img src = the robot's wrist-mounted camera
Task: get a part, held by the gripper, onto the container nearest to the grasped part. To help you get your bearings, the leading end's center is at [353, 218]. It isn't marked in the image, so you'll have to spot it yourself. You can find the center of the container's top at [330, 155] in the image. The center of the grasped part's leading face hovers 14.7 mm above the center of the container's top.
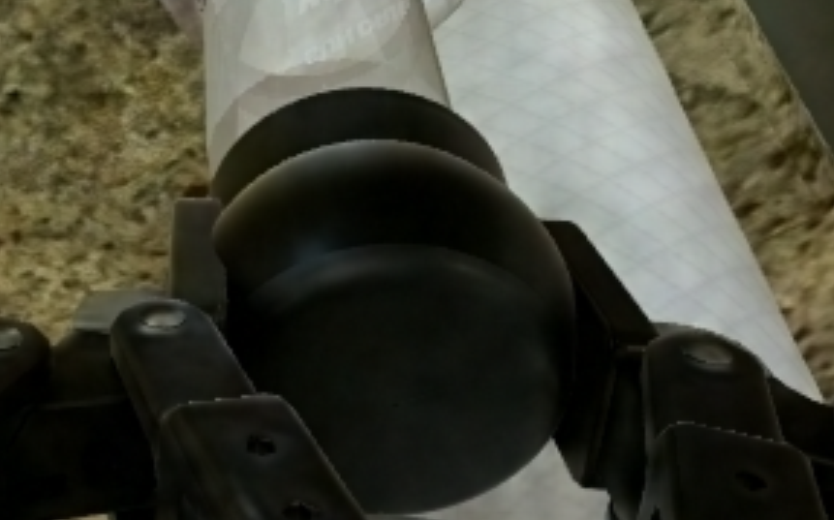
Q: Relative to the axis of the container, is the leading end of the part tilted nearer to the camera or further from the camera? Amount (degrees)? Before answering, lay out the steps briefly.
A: Leading end at [353, 218]
30 mm back along its center line: [375, 339]
If it were straight, that would be at [377, 371]
The difference has a component of 27.8 px nearer to the camera
At about 4.35 px/mm, that's 27.8 / 4.35 = 6.4 mm
Its tail end leans asin(6.4 / 30) = 12° that way, so its leading end points further from the camera
=> Further, 12 deg
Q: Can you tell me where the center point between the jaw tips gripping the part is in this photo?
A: [358, 258]
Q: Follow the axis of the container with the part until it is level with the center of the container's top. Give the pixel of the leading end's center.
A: [343, 156]
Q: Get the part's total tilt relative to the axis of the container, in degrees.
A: 12 deg
